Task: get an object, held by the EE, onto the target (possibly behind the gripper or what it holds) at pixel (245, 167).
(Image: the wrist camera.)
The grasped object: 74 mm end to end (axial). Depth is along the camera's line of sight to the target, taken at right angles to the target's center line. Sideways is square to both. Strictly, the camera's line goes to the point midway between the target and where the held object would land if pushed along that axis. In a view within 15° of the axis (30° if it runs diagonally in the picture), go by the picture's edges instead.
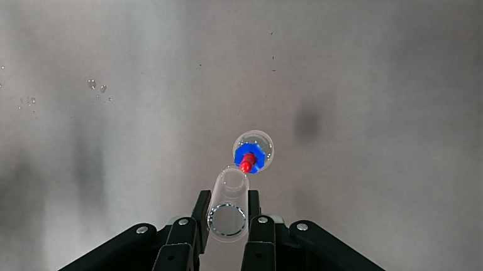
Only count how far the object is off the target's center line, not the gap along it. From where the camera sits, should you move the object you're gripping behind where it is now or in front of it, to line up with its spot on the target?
In front

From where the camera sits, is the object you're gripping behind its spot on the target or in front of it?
Behind

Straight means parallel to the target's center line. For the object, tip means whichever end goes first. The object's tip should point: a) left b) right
b

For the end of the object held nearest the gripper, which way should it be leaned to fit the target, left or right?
left

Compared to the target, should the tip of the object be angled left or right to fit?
Right.

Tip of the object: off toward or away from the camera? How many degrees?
Toward, 3°

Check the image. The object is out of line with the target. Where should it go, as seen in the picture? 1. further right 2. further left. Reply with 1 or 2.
1
